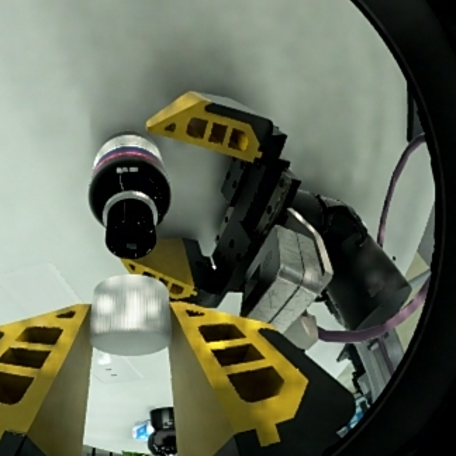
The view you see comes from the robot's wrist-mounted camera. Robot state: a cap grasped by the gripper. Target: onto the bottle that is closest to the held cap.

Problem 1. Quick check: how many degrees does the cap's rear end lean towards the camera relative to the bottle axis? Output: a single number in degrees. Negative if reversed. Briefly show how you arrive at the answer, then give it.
If it were straight, the cap would be seen about 51° from end-on
It's seen about 60° from end-on
Its rear end leans 60 - 51 = 9° farther from the camera, so its leading end points closer to the camera
So: -9
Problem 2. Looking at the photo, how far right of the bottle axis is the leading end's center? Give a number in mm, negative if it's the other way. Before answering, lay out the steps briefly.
Leading end at (130, 295), bottle at (130, 240)
Gap along the axis ≈ 30.9 mm
Pushed straight on, it lands at (130, 241)
Its miss has a component of 0.6 px left
Scale that way ≈ 2.22 px/mm
Offset = 0.6 / 2.22 = 0.3 mm
So: -0.3
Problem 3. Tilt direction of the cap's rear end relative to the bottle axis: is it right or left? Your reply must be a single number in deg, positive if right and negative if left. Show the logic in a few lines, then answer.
Leading end at (130, 295)
10 mm back along its center line: (130, 319)
If it were straight, that would be at (130, 317)
The difference has a component of 0.4 px left
At about 2.94 px/mm, that's 0.4 / 2.94 = 0.1 mm
Its rear end leans asin(0.1 / 10) = 1° that way, so its leading end points right
So: -1
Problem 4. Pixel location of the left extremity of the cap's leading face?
(93, 295)
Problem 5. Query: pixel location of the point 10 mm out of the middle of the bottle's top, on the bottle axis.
(131, 255)
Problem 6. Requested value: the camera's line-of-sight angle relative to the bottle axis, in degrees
40
